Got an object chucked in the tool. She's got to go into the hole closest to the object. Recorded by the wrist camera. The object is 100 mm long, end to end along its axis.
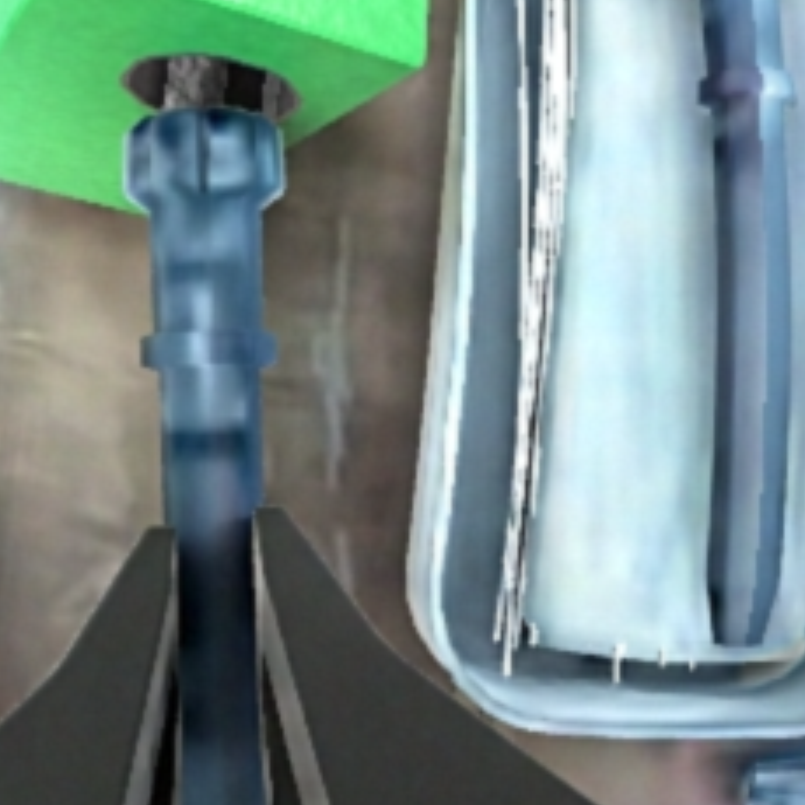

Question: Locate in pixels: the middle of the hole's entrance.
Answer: (210,92)
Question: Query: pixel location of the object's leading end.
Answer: (202,123)
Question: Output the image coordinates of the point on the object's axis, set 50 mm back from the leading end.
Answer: (215,574)
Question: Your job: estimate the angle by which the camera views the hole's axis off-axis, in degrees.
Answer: 67.7°
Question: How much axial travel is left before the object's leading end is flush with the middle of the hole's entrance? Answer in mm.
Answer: 2.2 mm
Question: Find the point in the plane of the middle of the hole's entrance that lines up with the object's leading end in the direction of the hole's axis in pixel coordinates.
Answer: (205,105)
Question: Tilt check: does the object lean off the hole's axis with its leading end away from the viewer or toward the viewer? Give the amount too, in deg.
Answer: Toward, 5.3°
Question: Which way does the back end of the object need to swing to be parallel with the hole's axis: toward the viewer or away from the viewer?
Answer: Toward
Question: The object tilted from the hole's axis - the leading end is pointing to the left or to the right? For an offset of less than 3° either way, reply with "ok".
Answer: Left
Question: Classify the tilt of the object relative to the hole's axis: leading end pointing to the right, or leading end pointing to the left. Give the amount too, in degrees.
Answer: Left, 9.5°
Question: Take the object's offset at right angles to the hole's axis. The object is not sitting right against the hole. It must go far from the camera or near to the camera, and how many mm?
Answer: Near to the camera, by 4.0 mm.
